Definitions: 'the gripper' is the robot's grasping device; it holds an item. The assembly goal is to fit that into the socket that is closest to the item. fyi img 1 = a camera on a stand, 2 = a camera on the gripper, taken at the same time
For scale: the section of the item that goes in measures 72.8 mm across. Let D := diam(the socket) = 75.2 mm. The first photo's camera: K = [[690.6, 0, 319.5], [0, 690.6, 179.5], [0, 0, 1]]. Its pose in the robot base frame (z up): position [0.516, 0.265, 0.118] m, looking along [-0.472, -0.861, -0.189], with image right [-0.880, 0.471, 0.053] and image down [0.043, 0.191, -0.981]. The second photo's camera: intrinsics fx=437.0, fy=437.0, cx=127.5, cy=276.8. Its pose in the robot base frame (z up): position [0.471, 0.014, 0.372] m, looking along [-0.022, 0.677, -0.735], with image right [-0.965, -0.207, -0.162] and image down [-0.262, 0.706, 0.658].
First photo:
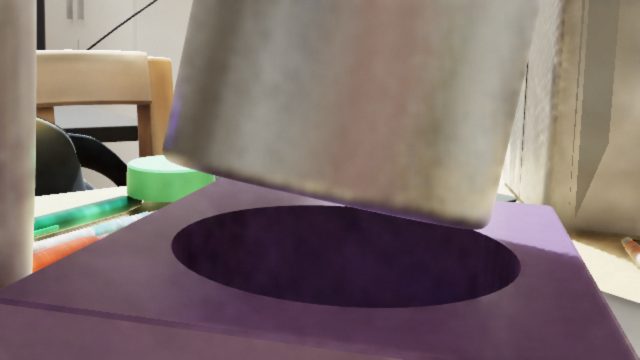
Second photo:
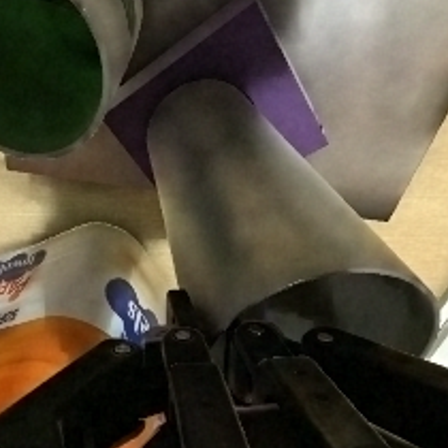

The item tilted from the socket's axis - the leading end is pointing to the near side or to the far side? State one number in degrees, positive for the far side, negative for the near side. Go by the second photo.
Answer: 1
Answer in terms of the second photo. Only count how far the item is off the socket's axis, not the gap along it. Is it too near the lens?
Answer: Yes
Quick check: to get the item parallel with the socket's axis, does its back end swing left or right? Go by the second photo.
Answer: Left
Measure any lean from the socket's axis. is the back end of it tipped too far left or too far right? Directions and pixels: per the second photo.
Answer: right
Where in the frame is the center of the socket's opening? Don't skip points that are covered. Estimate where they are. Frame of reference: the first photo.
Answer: (344, 244)
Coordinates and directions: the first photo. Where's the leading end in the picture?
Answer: (323, 195)
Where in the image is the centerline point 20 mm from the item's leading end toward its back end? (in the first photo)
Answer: (343, 106)
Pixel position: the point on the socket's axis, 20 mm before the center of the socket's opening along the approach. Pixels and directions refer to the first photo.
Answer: (350, 155)
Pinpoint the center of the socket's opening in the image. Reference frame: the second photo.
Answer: (204, 135)
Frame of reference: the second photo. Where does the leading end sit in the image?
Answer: (199, 134)
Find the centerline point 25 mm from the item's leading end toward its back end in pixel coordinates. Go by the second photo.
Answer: (208, 150)
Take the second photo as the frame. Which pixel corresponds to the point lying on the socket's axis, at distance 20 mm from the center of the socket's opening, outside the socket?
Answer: (203, 148)
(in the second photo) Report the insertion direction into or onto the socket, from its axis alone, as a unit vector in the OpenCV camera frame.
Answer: [0.16, -0.66, 0.74]
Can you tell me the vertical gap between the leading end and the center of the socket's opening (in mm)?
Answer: 10.5
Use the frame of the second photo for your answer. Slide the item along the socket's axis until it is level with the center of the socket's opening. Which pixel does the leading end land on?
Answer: (200, 128)
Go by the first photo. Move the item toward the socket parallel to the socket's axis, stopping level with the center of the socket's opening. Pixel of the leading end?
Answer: (321, 241)
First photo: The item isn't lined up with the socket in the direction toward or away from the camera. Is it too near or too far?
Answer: Too far
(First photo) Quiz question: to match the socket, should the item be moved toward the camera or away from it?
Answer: Toward it
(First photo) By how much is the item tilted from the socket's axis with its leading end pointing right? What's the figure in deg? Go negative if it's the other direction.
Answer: -9
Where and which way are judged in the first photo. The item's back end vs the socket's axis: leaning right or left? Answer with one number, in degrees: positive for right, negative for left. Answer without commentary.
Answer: 9
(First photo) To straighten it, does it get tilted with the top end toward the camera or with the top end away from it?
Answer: Top toward
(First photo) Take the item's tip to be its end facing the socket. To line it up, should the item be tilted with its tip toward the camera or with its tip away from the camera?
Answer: Tilt it 11° with its tip away from the camera.
